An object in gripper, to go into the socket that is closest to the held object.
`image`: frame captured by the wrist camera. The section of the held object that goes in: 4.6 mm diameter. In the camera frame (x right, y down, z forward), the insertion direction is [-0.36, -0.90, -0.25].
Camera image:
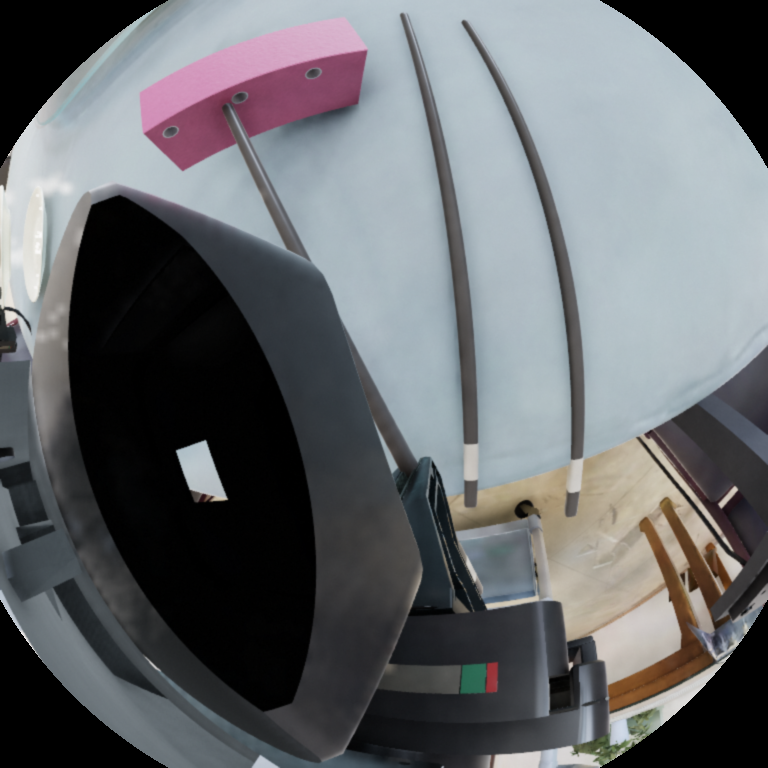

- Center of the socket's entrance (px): (239,97)
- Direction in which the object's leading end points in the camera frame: [-0.43, -0.85, -0.32]
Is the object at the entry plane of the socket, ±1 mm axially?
Yes
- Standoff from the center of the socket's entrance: 1 mm
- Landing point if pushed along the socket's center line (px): (225,104)
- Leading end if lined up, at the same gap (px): (240,98)
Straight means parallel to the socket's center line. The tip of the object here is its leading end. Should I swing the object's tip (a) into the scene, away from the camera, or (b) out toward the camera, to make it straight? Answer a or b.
a
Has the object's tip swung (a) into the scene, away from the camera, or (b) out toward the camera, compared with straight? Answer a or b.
b
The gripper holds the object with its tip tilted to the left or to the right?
The tip is tilted to the left.
